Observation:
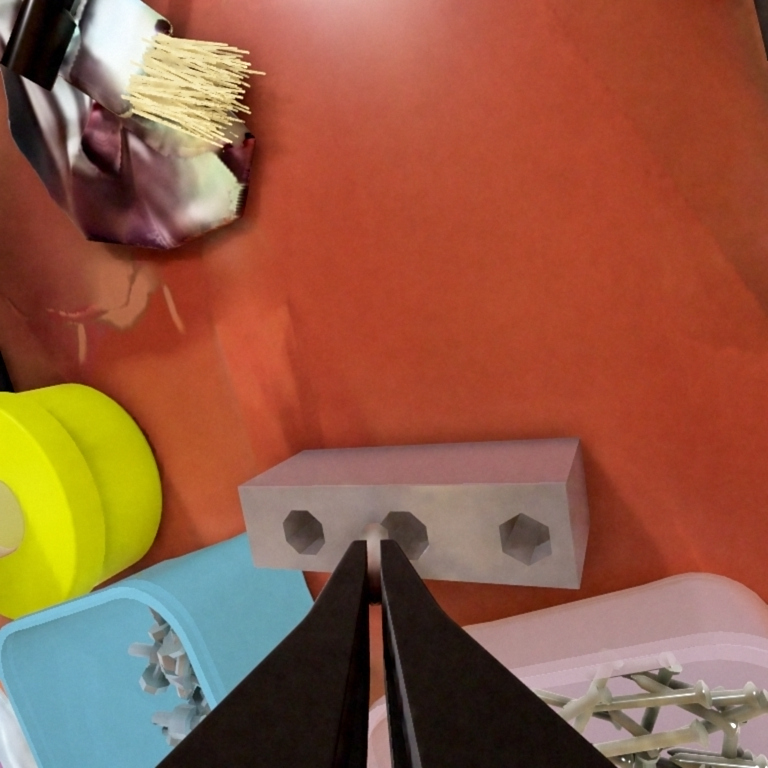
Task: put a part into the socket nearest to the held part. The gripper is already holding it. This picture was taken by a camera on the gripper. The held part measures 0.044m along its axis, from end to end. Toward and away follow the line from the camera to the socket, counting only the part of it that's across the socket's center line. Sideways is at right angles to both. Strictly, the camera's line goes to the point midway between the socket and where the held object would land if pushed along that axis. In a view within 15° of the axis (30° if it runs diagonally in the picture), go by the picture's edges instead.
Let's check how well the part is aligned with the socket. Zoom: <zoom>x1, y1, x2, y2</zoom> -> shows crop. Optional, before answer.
<zoom>240, 430, 480, 670</zoom>
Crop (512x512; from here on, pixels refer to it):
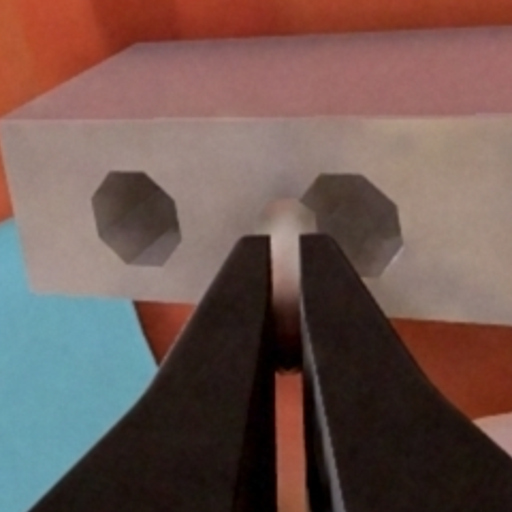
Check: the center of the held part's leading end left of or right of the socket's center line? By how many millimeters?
Left, 5.4 mm
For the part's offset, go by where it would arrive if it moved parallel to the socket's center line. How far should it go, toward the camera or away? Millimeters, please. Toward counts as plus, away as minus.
+4.8 mm
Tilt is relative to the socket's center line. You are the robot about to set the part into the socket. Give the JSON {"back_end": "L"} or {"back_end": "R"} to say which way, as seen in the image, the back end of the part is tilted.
{"back_end": "R"}
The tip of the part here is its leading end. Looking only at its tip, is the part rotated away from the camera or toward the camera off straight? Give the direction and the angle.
Away from the camera, 26°
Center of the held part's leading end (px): (286, 227)
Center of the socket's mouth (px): (349, 225)
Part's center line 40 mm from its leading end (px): (287, 349)
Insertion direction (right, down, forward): [0.41, -0.19, 0.89]
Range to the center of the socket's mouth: 14.6 cm
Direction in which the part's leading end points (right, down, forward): [-0.02, 0.02, 1.00]
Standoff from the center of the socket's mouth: 2.7 mm
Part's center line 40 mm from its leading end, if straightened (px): (99, 420)
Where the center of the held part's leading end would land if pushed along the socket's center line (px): (295, 218)
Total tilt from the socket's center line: 28°
